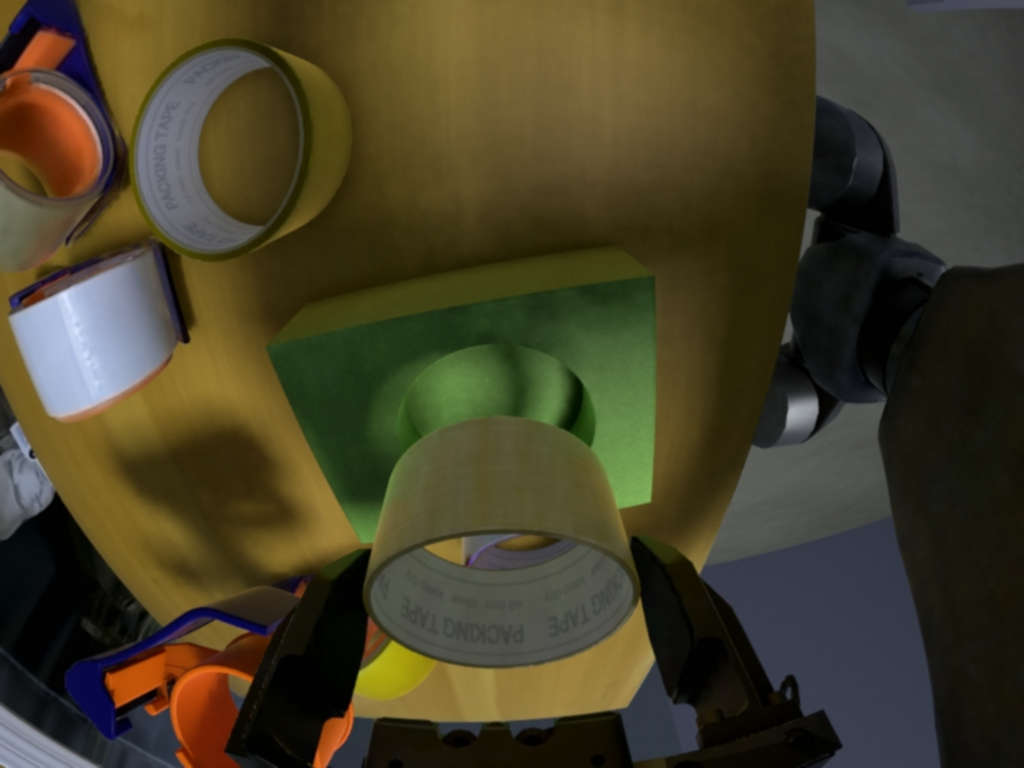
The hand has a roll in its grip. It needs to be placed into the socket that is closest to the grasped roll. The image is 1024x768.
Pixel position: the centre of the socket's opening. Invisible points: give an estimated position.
[496, 435]

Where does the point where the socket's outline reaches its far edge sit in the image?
[500, 505]

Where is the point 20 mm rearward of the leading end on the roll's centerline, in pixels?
[500, 551]

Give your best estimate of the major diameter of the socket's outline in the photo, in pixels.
199

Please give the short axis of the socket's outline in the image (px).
160

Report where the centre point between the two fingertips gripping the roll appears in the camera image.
[498, 548]

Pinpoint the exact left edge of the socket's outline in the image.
[398, 439]

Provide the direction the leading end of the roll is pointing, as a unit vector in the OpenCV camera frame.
[-0.04, -0.50, 0.87]

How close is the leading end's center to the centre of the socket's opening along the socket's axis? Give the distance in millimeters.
33.9 mm

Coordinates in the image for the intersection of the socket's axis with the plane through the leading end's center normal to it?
[499, 493]

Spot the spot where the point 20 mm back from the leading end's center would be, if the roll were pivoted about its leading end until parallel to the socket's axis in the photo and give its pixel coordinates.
[501, 551]

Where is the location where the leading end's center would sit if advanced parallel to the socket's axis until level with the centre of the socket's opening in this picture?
[496, 449]

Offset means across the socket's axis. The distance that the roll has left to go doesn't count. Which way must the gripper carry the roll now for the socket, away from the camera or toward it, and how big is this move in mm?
Toward the camera, 7.1 mm.

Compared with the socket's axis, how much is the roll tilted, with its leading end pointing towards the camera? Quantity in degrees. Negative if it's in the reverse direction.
-0.1

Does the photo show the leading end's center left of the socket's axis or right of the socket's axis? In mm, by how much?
0.5 mm left
